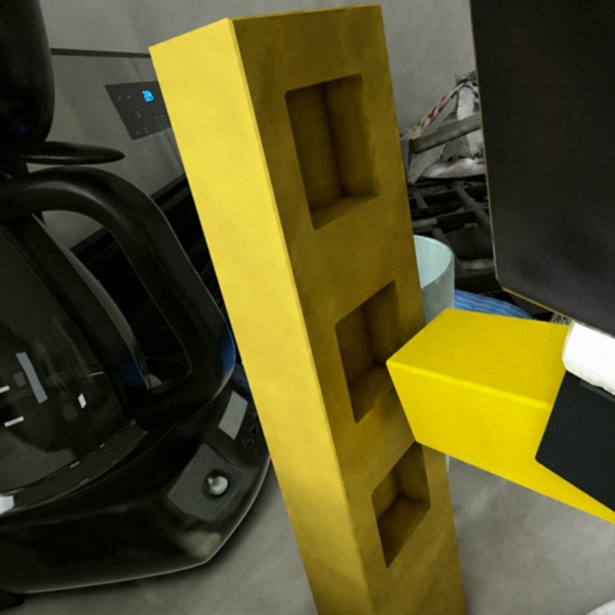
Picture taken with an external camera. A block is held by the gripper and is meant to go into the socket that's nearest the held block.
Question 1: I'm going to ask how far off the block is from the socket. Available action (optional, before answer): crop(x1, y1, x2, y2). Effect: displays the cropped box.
crop(255, 180, 615, 540)
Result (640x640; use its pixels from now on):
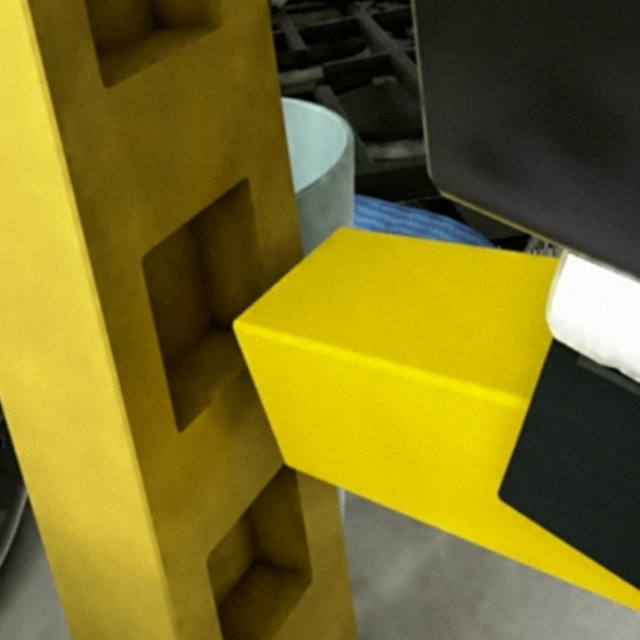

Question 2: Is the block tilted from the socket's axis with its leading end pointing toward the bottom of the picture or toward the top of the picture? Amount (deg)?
Up, 3°

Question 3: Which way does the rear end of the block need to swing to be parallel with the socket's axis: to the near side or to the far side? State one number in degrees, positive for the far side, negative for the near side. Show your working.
If it were straight, the block would be seen about 63° from end-on
It's seen about 51° from end-on
Its rear end leans 63 - 51 = 12° to the near side, so its leading end points to the far side
=> 12

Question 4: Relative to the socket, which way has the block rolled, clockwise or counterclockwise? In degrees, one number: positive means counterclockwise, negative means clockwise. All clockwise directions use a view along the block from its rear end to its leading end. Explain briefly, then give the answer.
Across its leading end, its midline runs from (256, 397) to (362, 296)
Matched to the socket, that would run from (253, 387) to (365, 306)
So it's rolled about 8° counterclockwise
=> 8

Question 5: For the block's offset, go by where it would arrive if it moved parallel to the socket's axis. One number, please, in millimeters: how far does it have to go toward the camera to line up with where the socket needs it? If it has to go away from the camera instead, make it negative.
+14.7 mm

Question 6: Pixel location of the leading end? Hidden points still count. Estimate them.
(311, 344)

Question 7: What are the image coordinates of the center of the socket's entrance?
(214, 302)

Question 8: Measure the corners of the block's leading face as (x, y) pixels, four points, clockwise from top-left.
(227, 322), (339, 223), (384, 364), (283, 467)

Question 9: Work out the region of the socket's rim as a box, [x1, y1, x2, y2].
[139, 174, 274, 436]

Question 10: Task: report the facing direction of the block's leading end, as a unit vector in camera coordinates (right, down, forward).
[-0.59, -0.11, 0.80]

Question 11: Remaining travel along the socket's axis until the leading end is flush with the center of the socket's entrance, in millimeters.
9.5 mm

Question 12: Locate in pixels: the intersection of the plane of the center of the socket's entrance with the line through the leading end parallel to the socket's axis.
(258, 334)
